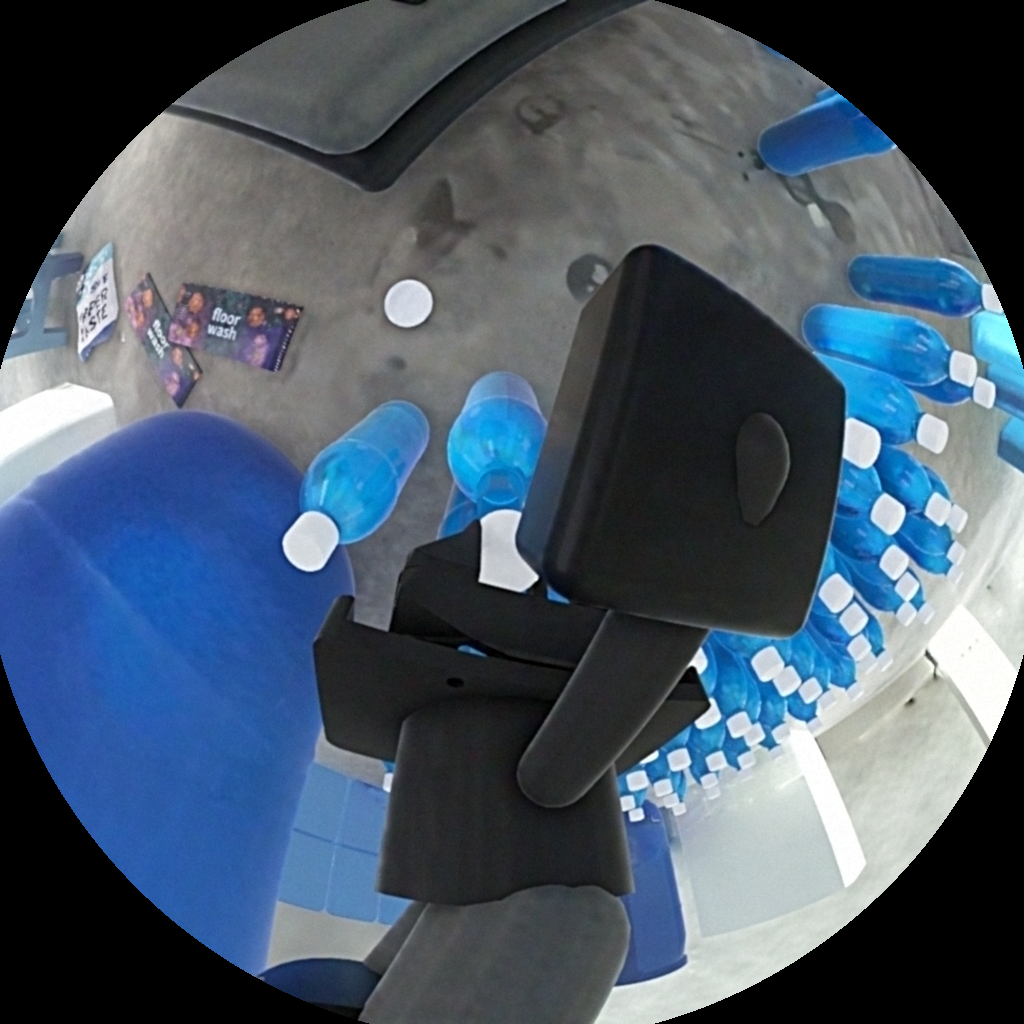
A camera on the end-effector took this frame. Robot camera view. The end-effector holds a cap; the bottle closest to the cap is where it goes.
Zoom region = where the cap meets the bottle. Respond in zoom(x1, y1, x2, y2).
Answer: zoom(420, 480, 570, 630)
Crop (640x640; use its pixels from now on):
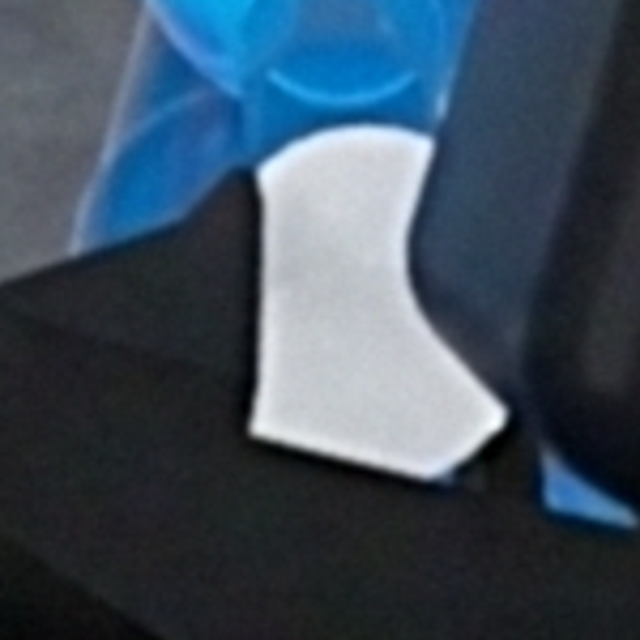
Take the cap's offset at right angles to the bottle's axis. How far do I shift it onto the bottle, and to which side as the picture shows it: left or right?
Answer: 3.0 mm to the left
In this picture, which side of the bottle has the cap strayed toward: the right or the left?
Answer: It has strayed toward the right.
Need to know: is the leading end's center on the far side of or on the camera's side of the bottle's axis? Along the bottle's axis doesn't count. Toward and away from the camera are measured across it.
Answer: far side
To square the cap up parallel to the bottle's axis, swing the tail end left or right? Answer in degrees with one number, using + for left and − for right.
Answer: -1
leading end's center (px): (368, 247)
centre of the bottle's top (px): (341, 117)
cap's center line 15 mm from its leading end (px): (366, 327)
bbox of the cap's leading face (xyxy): [230, 126, 505, 355]
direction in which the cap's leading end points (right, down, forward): [-0.01, -0.50, 0.87]
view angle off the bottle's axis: 29°
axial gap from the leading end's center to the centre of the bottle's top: 19.4 mm
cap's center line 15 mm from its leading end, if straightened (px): (369, 326)
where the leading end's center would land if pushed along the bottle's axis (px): (366, 159)
